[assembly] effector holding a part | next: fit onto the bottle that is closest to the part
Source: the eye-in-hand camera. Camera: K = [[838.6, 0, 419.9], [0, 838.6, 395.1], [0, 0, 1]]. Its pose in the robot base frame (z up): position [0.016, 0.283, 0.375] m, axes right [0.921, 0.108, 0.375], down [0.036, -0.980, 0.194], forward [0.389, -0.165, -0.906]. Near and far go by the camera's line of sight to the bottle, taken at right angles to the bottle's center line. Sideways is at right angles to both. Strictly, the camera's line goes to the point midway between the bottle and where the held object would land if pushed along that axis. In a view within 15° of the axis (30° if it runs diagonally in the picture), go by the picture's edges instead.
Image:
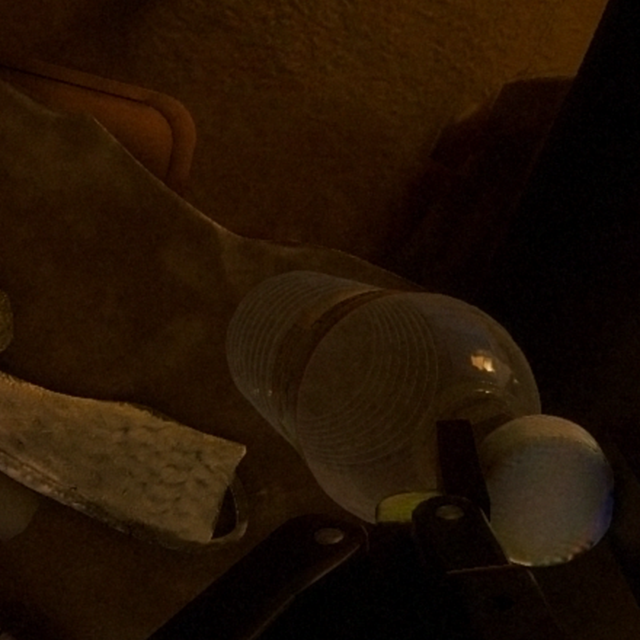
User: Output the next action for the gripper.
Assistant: Tilt the part's back end 17° up in the image and 13° away from the camera, pivoting on its leading end. Then slide it straight on.
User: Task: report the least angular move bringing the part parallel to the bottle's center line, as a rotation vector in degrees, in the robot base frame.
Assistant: [-10, 18, 0]
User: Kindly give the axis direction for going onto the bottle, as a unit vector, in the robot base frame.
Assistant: [0.00, 0.00, -1.00]
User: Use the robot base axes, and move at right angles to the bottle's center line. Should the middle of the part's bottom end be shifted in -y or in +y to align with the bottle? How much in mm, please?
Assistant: +y, 0.2 mm
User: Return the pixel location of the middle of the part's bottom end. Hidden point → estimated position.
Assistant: (535,481)
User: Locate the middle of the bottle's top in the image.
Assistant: (498,458)
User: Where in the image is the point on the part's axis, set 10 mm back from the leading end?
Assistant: (544,503)
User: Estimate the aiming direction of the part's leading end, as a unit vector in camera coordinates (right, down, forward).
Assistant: [-0.04, -0.34, 0.94]
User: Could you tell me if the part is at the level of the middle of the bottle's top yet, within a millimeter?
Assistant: no
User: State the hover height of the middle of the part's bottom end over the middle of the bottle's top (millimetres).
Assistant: 17.1 mm
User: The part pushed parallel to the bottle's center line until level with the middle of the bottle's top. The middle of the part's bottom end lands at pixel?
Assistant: (497,459)
